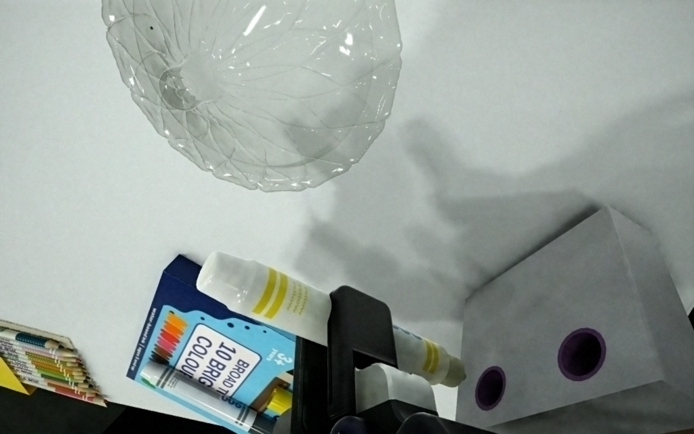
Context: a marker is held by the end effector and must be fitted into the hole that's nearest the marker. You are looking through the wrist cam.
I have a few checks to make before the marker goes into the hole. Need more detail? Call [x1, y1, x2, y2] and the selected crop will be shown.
[350, 274, 510, 434]
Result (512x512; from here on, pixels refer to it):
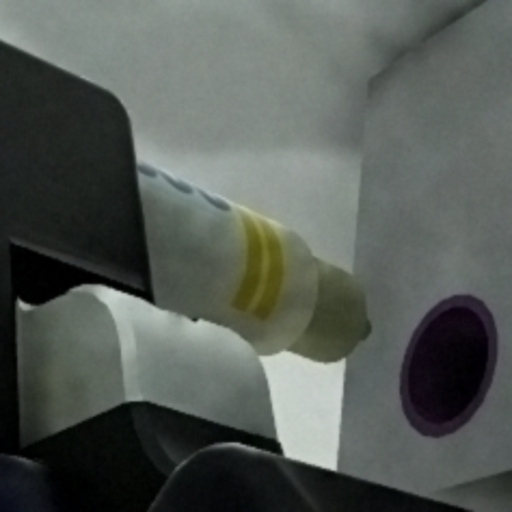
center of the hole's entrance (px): [446, 363]
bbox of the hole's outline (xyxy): [407, 306, 488, 423]
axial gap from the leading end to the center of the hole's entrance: 12.4 mm
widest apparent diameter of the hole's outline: 120 px
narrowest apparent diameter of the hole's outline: 74 px
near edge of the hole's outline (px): [481, 382]
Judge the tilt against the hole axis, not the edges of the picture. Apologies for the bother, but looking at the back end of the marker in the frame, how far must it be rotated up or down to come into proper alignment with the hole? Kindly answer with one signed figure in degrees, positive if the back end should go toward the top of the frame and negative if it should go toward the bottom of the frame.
+3.8°
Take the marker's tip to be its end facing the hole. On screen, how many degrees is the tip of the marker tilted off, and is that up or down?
3.8°, up
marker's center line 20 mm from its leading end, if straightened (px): [233, 256]
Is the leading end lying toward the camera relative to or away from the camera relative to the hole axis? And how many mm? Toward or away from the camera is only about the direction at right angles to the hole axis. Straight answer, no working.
toward, 0.6 mm
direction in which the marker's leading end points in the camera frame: [0.75, 0.46, 0.47]
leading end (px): [365, 330]
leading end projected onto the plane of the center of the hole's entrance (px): [446, 374]
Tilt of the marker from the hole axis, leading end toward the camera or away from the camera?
away
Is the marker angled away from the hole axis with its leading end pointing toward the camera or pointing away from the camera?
away
